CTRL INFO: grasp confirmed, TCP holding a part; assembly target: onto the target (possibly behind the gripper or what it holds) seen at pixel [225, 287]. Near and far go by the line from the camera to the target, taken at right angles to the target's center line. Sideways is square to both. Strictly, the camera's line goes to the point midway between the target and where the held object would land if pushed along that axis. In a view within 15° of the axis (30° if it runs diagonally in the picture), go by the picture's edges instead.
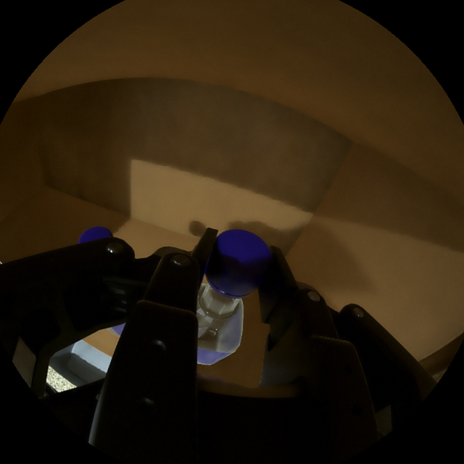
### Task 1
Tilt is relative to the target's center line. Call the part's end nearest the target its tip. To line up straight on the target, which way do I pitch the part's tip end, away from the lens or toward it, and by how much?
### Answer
Toward the lens, 6°
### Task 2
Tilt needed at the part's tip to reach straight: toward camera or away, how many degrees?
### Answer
Toward, 6°
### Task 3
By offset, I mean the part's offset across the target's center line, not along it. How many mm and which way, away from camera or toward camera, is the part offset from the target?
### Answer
6 mm toward the camera.
